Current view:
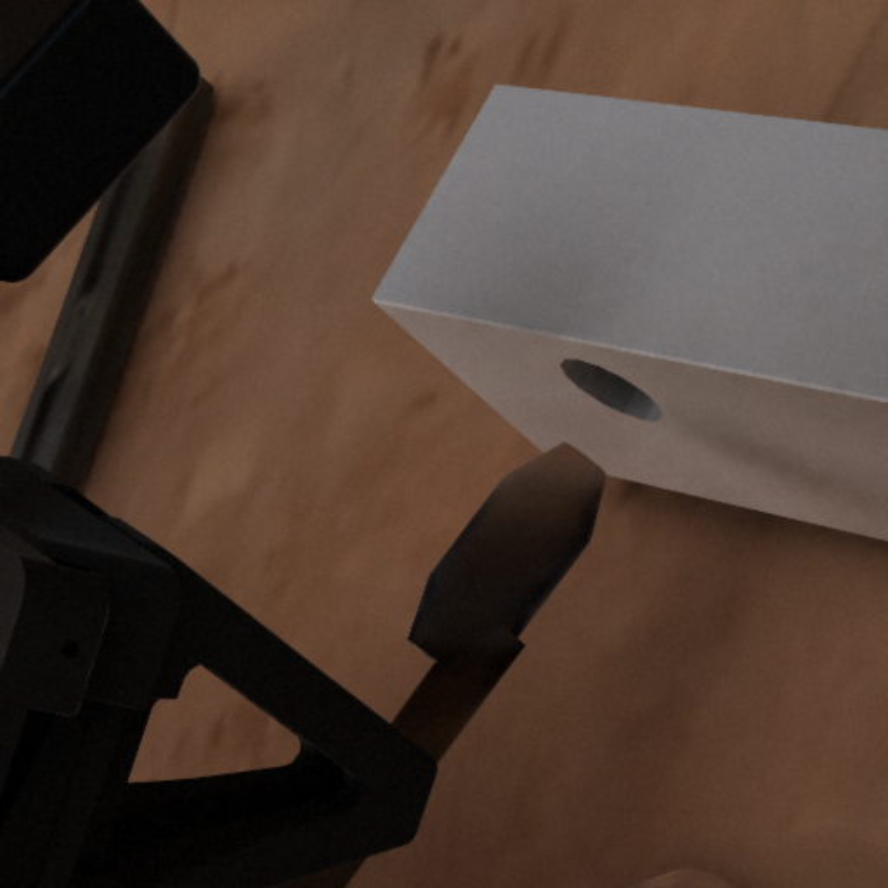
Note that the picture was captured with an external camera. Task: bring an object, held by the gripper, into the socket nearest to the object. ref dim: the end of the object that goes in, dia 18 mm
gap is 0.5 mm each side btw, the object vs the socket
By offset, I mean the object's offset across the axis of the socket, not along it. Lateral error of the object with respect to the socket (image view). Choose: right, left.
Right
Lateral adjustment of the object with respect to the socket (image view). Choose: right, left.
Left
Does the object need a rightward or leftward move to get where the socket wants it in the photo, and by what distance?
Leftward, 2 mm
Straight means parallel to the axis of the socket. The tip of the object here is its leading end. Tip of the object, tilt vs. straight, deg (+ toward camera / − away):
8°
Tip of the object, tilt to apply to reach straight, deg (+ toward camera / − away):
-8°
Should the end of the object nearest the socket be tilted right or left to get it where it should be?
left
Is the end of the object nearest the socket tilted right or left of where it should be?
right
